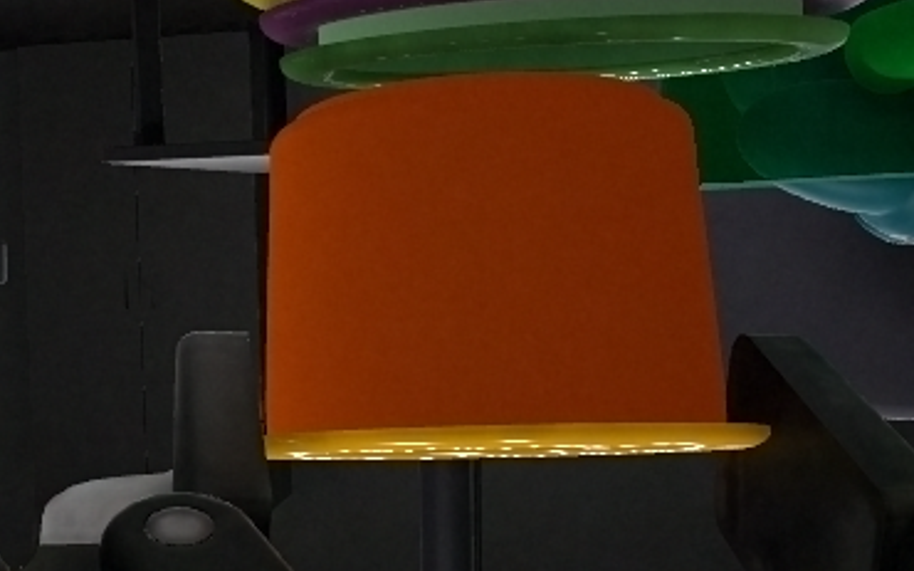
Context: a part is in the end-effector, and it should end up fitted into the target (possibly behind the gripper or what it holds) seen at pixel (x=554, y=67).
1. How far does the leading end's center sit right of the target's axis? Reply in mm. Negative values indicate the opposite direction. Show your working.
Leading end at (475, 116), target at (554, 67)
Gap along the axis ≈ 4.5 mm
Pushed straight in, it lands at (473, 71)
Its miss has a component of 80.8 px left
Scale that way ≈ 10.12 px/mm
Offset = 80.8 / 10.12 = 8.0 mm
=> -8.0

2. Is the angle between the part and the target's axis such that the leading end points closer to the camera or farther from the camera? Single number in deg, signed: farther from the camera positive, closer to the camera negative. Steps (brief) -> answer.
If it were straight, the part would be seen about 87° from end-on
It's seen about 78° from end-on
Its tail end leans 87 - 78 = 9° closer to the camera, so its leading end points farther from the camera
=> 9
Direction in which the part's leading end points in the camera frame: [-0.02, -0.99, 0.15]
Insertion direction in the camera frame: [-0.04, -1.00, -0.01]
